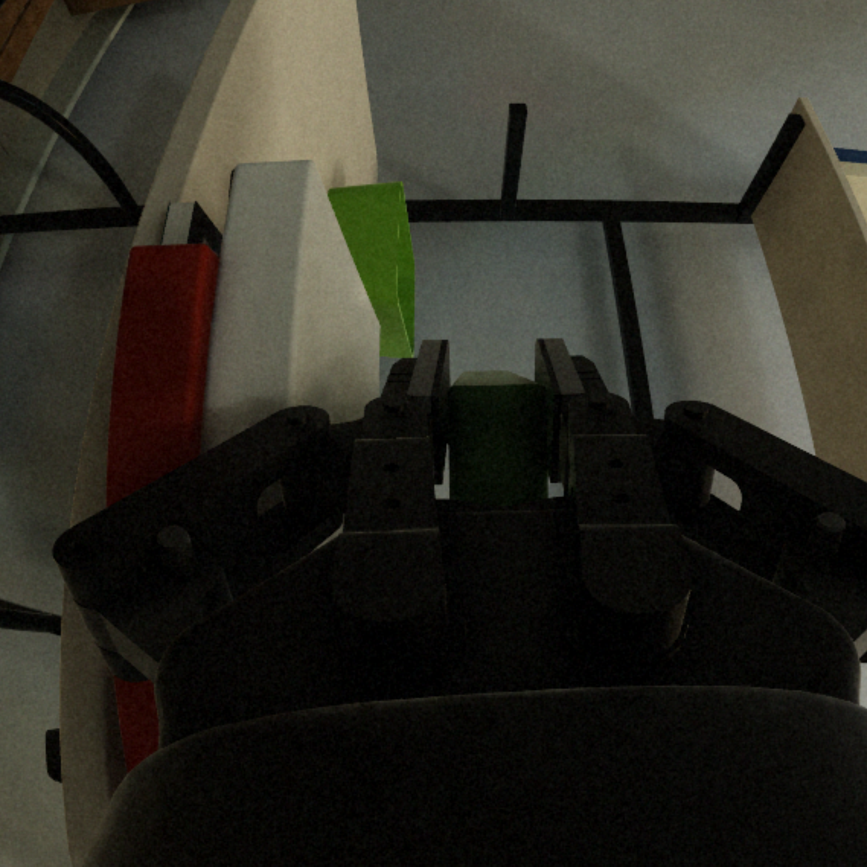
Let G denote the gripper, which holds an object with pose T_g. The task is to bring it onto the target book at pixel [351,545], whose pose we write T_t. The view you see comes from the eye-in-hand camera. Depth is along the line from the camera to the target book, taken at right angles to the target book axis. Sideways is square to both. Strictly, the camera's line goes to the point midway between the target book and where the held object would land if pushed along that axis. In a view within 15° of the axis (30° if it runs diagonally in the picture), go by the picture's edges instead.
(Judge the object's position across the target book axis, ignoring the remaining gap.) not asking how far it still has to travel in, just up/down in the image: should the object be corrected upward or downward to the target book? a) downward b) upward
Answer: b

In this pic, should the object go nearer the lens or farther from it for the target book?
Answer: Nearer

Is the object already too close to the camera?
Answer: No
